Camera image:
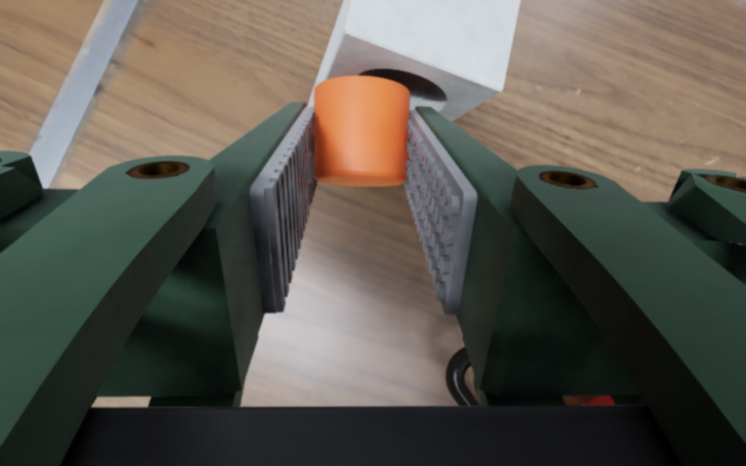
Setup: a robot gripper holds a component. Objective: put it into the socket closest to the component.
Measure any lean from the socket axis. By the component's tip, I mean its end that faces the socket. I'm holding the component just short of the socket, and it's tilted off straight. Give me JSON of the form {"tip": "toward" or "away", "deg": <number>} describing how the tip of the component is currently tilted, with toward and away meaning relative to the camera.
{"tip": "toward", "deg": 5}

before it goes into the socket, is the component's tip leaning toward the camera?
yes

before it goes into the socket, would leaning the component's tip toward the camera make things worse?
yes

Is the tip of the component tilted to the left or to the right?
The tip is tilted to the left.

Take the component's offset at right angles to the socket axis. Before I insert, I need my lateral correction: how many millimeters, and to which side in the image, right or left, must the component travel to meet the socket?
11 mm, right

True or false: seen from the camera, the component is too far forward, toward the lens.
True

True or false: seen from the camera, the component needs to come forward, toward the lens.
False
